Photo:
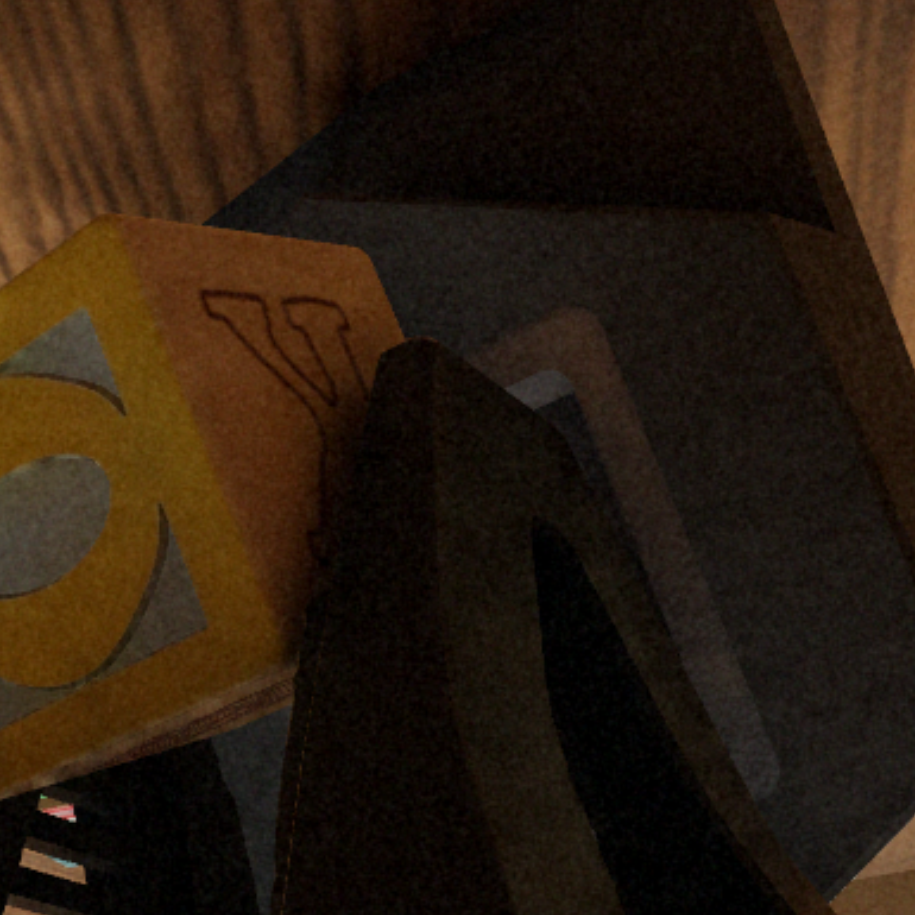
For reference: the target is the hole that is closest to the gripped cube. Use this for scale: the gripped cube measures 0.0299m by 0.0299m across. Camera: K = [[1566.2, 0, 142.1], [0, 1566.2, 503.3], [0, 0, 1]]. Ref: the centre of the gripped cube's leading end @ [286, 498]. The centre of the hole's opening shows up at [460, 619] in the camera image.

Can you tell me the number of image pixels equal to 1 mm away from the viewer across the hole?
9.9
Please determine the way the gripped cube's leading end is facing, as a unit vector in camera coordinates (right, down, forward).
[0.62, -0.06, 0.79]
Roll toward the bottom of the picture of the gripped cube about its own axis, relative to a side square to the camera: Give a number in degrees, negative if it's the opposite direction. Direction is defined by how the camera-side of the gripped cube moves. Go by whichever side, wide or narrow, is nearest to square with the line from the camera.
-19.0
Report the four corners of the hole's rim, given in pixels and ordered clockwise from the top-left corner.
[247, 507], [562, 361], [719, 755], [369, 853]
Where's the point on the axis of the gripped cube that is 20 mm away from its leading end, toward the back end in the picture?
[129, 514]
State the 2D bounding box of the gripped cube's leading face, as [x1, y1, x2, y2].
[91, 237, 523, 737]
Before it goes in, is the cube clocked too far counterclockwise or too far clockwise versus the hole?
counterclockwise
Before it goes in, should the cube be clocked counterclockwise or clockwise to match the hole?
clockwise
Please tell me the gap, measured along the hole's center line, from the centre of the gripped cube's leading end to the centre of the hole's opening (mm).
26.6
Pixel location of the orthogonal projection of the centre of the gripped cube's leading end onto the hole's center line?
[310, 659]
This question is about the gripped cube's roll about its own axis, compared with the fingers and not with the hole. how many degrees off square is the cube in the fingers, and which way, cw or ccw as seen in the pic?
2.5° ccw
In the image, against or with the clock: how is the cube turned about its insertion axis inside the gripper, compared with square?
against the clock
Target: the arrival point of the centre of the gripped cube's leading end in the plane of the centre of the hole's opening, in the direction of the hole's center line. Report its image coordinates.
[440, 482]
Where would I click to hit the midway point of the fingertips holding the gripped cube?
[251, 467]
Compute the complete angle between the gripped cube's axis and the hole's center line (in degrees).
0.7
